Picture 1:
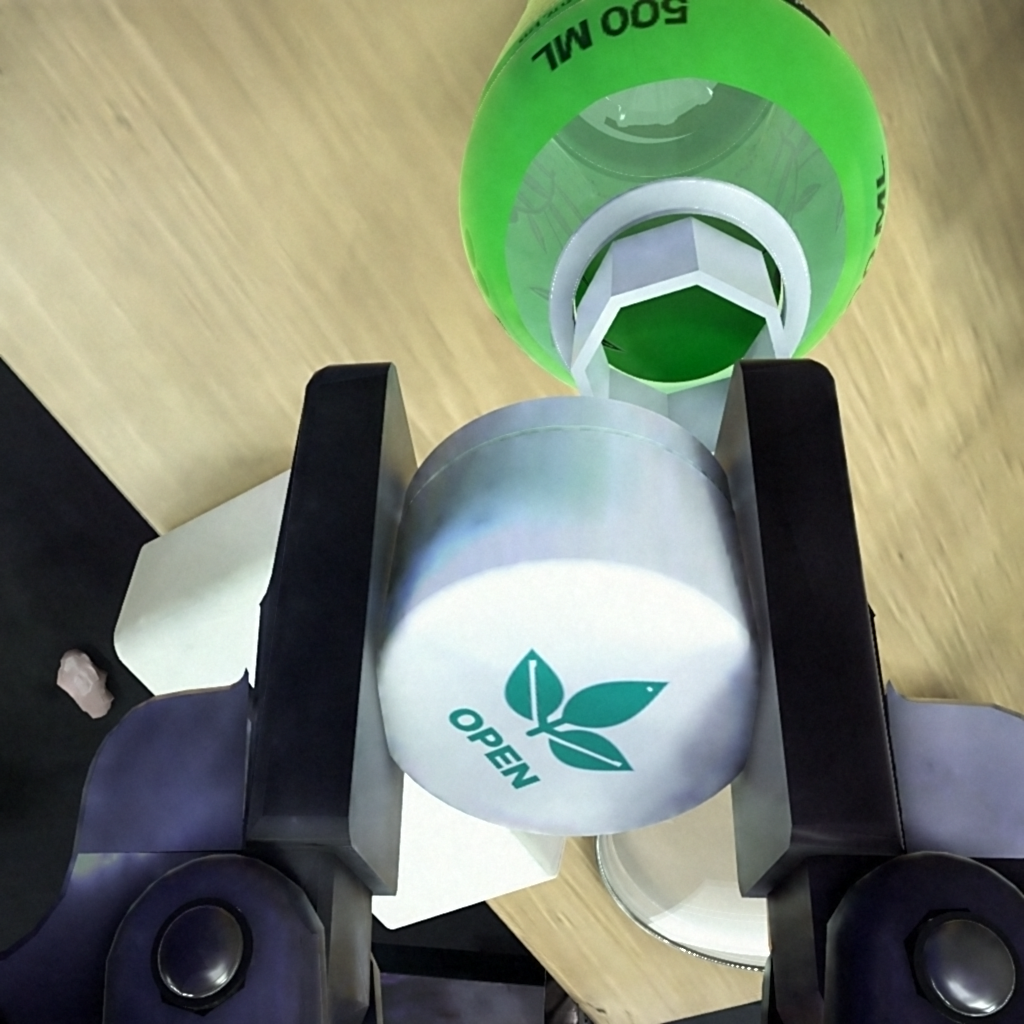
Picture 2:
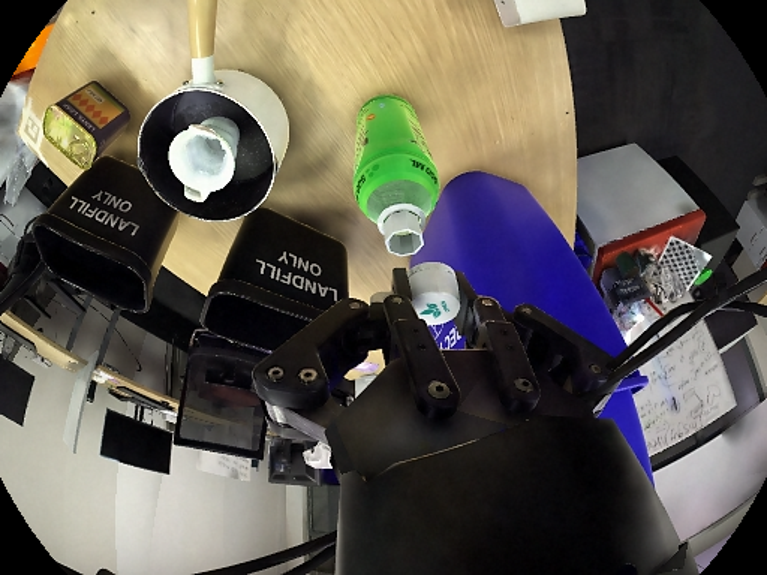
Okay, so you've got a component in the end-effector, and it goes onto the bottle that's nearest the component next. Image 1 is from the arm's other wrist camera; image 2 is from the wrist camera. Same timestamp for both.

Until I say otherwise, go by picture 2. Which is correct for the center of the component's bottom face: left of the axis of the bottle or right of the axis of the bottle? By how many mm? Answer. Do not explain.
right, 11.1 mm

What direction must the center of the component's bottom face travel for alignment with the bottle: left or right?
left

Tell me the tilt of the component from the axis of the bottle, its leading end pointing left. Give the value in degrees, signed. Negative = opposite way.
-1.9

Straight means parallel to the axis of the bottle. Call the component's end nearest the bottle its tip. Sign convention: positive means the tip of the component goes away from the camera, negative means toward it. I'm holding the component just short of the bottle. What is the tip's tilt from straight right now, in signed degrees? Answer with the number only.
5.1

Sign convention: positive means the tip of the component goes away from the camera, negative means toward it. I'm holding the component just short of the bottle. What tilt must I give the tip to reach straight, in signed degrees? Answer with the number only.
-5.1

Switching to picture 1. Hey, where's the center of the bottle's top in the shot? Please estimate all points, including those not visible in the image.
(683, 377)

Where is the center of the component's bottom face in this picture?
(568, 537)

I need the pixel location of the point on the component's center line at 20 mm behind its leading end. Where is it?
(569, 712)

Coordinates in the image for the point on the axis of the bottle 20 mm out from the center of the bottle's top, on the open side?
(692, 473)

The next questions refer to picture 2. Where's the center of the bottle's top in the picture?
(404, 243)

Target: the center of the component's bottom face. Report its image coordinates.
(429, 280)

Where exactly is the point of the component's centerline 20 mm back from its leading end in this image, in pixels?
(433, 309)

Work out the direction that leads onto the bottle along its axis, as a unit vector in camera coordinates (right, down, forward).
[-0.05, -0.81, 0.59]

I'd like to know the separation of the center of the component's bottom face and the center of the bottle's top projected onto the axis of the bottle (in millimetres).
29.5 mm

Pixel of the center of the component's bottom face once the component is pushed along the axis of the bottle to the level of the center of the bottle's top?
(422, 242)

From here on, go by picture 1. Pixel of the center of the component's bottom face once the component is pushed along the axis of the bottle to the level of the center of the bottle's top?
(581, 384)

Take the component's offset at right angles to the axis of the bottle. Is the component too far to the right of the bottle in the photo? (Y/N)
N

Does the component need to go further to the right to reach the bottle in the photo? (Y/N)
Y
